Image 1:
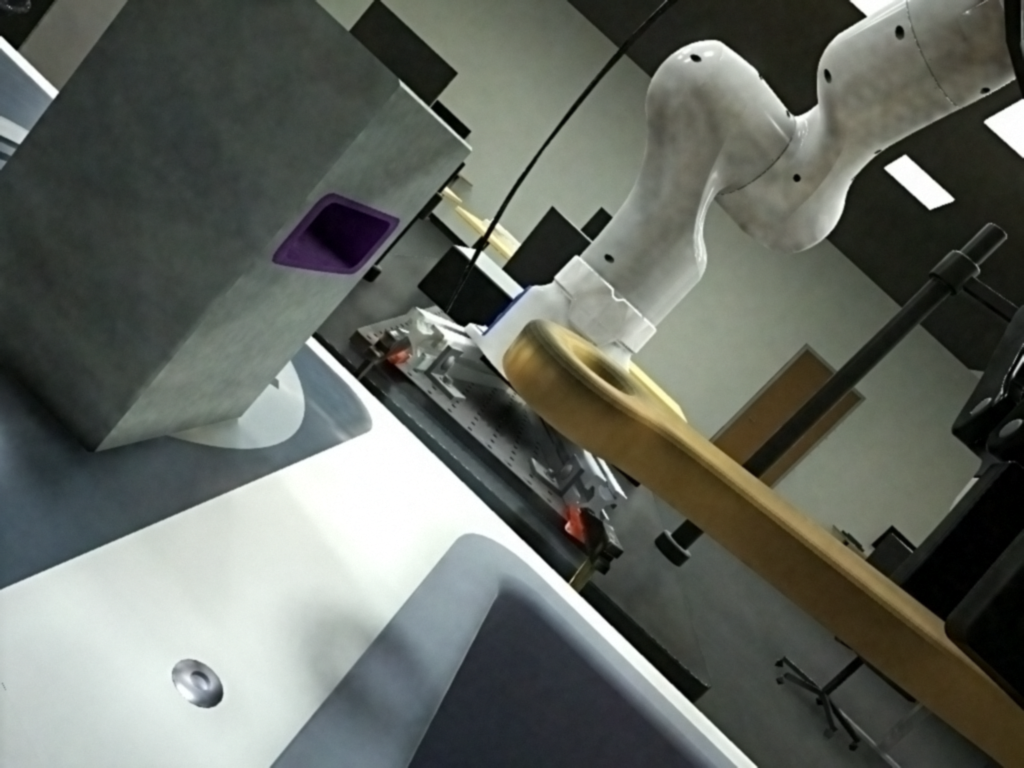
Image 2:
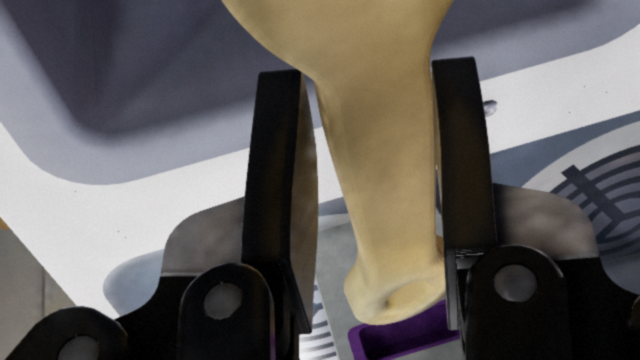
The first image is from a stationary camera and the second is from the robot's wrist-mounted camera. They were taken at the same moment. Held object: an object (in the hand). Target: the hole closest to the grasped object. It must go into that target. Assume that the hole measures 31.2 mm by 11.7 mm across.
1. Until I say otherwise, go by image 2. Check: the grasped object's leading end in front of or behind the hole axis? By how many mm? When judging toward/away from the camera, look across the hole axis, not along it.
In front, 8.4 mm

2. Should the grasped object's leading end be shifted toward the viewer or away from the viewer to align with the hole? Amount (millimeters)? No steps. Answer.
Away, 8.4 mm

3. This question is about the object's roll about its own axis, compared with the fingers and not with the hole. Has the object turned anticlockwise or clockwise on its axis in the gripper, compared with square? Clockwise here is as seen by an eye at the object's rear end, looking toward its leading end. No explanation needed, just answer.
Anticlockwise

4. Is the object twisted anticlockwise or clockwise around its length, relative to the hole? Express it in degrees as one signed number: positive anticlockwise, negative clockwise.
6

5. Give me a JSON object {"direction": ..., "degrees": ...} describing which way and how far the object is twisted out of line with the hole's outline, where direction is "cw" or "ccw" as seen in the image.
{"direction": "ccw", "degrees": 6}

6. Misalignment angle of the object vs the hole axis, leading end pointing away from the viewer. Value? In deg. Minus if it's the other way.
5
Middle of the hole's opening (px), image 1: (342, 239)
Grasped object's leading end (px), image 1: (516, 336)
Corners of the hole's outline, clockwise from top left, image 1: (330, 200), (393, 223), (352, 270), (280, 258)
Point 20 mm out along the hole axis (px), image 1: (427, 320)
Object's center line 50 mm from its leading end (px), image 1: (752, 528)
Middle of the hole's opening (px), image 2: (410, 331)
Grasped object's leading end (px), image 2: (405, 303)
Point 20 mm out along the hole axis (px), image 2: (406, 299)
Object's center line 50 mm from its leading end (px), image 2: (391, 207)
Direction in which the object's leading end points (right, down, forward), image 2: [0.15, 0.55, 0.82]
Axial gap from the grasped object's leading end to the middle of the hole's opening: 32.7 mm
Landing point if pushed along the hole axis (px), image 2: (412, 356)
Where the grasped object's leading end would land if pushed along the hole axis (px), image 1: (377, 204)

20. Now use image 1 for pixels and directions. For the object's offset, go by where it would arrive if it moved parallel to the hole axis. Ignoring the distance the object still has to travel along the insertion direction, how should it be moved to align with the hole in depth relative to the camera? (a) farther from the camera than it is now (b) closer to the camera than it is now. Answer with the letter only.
b

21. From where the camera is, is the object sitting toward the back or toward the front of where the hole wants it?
back

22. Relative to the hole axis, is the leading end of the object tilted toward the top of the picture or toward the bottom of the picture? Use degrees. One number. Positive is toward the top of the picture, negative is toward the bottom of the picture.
-5

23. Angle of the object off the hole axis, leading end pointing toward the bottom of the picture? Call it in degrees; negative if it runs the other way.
5
